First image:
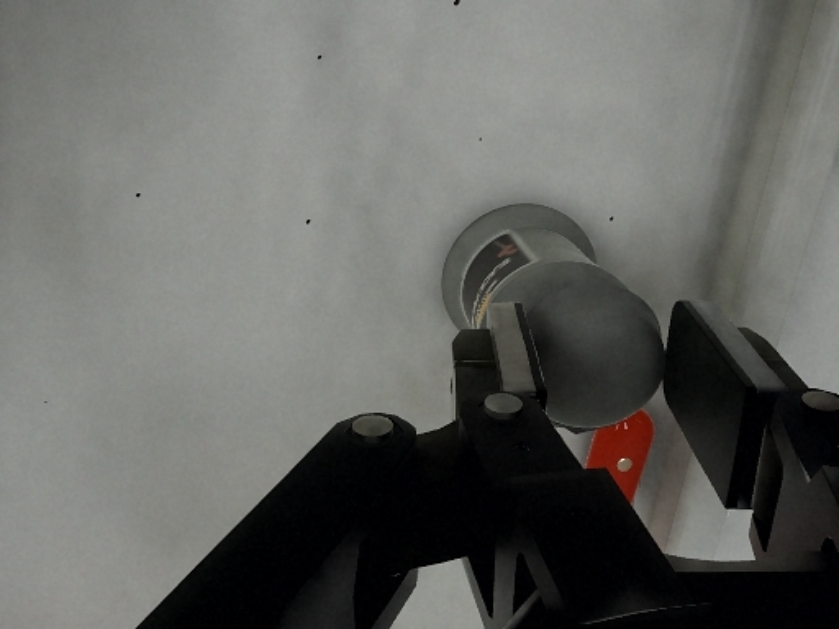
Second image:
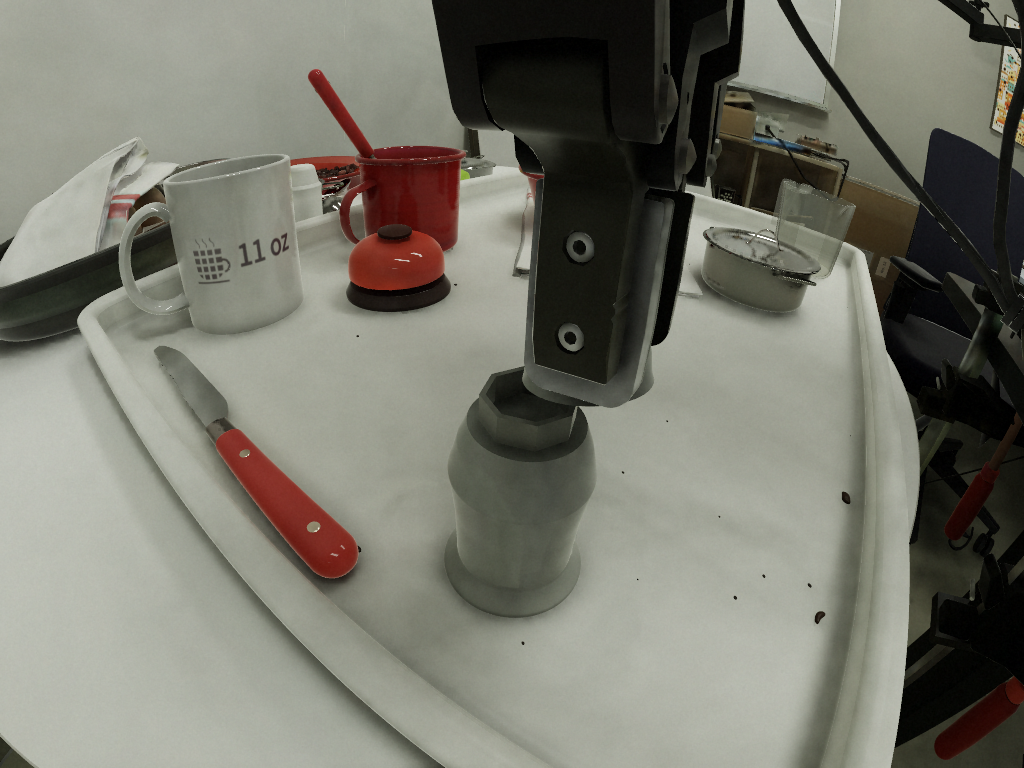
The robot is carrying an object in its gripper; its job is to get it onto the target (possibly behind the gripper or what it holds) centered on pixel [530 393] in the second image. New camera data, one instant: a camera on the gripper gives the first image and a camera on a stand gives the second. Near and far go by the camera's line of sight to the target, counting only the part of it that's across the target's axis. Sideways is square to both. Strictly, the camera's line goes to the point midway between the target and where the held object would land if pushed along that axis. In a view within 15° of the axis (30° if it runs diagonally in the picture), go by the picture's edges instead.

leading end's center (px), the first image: [586, 348]
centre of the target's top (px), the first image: [589, 385]
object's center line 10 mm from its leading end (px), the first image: [595, 378]
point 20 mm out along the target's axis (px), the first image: [620, 431]
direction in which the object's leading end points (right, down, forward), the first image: [-0.02, -0.54, 0.84]
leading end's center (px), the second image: [588, 376]
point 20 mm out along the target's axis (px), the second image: [537, 317]
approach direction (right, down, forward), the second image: [-0.06, 0.82, 0.57]
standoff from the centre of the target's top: 7.3 mm
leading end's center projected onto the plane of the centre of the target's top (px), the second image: [583, 401]
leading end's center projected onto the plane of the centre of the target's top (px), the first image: [575, 333]
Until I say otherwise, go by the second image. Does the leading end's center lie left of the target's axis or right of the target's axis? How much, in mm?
right, 12.7 mm
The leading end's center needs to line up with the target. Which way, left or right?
left
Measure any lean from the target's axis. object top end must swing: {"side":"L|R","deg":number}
{"side":"R","deg":8}
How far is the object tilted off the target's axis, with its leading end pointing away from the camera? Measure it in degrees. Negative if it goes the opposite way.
-9
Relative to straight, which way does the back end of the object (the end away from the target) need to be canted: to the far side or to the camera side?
Camera side
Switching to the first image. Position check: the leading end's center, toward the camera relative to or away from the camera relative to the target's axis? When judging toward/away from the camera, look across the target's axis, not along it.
toward
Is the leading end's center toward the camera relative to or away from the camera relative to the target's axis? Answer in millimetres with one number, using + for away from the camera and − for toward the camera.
-12.1
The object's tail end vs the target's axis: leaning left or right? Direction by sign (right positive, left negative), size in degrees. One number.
-11
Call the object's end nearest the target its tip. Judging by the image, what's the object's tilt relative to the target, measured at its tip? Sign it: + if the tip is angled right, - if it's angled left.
11°
